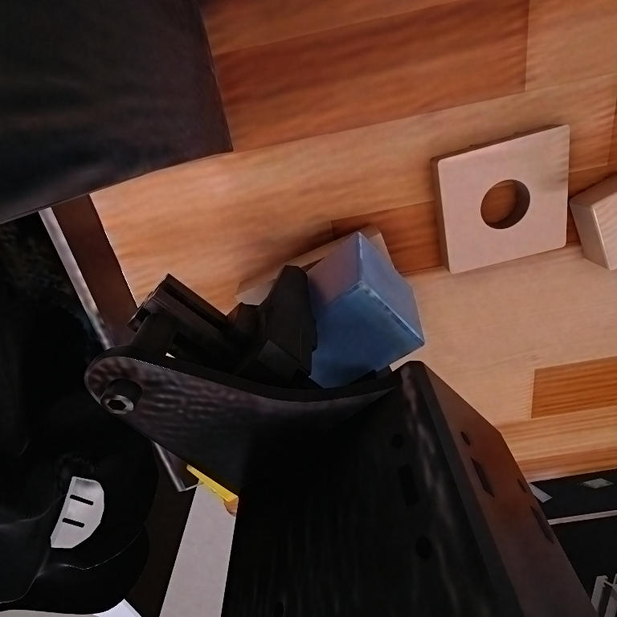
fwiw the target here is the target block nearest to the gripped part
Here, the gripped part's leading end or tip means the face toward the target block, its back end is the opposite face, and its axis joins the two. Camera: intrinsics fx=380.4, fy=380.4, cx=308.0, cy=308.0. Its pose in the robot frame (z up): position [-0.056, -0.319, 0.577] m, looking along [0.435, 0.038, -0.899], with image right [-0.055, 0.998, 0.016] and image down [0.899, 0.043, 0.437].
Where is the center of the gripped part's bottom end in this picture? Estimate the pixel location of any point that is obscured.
(320, 308)
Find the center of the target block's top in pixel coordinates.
(320, 297)
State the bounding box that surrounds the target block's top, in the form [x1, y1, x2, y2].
[233, 231, 406, 353]
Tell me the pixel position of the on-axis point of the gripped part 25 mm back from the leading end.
(315, 357)
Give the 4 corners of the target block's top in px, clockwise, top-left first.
(233, 294), (382, 231), (406, 299), (267, 353)
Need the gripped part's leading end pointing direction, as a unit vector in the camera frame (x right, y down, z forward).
[0.09, -0.61, 0.79]
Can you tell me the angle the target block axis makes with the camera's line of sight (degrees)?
24°
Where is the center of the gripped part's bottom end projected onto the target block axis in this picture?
(321, 309)
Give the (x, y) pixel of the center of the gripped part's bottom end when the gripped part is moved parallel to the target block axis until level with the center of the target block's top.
(319, 296)
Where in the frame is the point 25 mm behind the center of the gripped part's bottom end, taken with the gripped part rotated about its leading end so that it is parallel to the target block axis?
(324, 344)
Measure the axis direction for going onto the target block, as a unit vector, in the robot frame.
[0.00, 0.00, -1.00]
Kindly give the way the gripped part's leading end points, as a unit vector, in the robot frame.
[-0.21, 0.09, -0.97]
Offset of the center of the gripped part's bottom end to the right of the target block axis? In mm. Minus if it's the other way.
-0.5
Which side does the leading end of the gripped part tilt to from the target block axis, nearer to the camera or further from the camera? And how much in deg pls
nearer, 11°
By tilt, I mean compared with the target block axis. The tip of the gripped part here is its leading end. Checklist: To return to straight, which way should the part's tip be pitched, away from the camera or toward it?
The tip should be pitched 11° away from the camera.
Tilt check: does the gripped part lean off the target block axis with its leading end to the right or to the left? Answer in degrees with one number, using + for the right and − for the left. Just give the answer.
7
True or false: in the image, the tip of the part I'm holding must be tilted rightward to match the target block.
False
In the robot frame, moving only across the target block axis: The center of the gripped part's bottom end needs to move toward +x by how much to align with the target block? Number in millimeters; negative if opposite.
0.3
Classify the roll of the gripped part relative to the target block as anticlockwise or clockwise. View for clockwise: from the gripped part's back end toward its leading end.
anticlockwise
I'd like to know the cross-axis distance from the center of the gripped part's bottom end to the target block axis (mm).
0.7 mm
